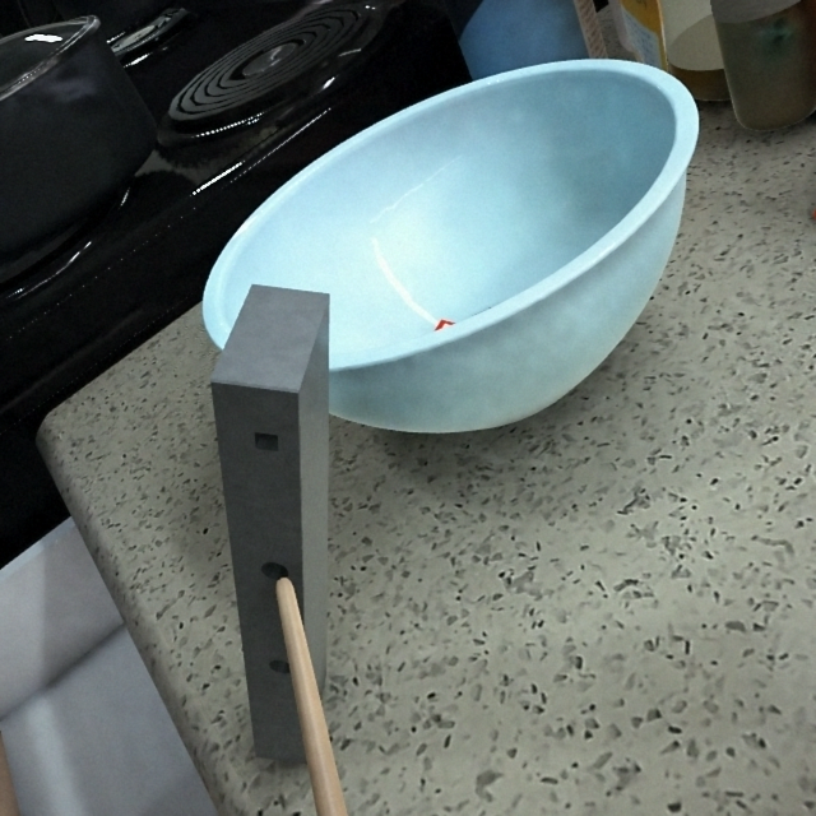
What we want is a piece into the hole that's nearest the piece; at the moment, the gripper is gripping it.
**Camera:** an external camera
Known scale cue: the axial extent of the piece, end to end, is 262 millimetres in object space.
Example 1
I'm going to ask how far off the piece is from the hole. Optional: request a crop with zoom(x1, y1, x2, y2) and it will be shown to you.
zoom(150, 530, 380, 760)
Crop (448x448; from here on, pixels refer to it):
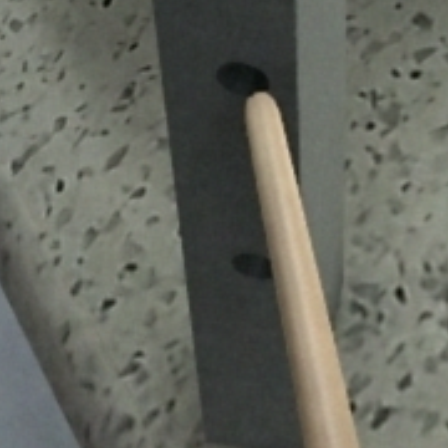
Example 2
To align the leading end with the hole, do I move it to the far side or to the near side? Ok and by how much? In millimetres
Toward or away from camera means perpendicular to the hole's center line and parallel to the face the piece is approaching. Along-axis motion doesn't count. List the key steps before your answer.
Leading end at (258, 95), hole at (242, 79)
Gap along the axis ≈ 4.7 mm
Pushed straight in, it lands at (267, 60)
Its miss has a component of 24.8 px to the near side
Scale that way ≈ 5.3 px/mm
Offset = 24.8 / 5.3 = 4.7 mm
Final answer: Far side, 4.7 mm
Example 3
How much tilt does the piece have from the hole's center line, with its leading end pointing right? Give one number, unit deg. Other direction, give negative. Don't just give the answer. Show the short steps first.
Leading end at (258, 95)
30 mm back along its center line: (314, 367)
If it were straight, that would be at (187, 358)
The difference has a component of 126.7 px right
At about 10.54 px/mm, that's 126.7 / 10.54 = 12.0 mm
Its back end leans asin(12.0 / 30) = 24° that way, so its leading end points left
Final answer: -24
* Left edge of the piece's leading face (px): (242, 97)
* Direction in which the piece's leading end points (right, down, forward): [-0.27, -0.74, 0.61]
